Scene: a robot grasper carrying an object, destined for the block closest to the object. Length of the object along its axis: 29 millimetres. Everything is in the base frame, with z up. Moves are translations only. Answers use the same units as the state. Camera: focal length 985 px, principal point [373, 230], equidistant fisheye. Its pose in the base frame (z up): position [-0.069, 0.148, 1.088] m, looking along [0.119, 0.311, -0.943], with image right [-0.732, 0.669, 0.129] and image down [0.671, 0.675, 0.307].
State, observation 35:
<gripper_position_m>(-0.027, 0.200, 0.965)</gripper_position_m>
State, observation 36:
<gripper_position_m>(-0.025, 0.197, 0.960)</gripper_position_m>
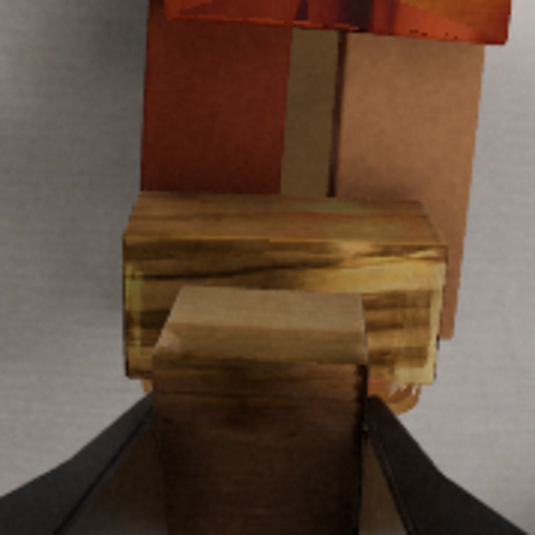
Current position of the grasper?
(-0.025, 0.197, 0.960)

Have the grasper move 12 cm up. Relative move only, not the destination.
(0.000, 0.000, 0.120)
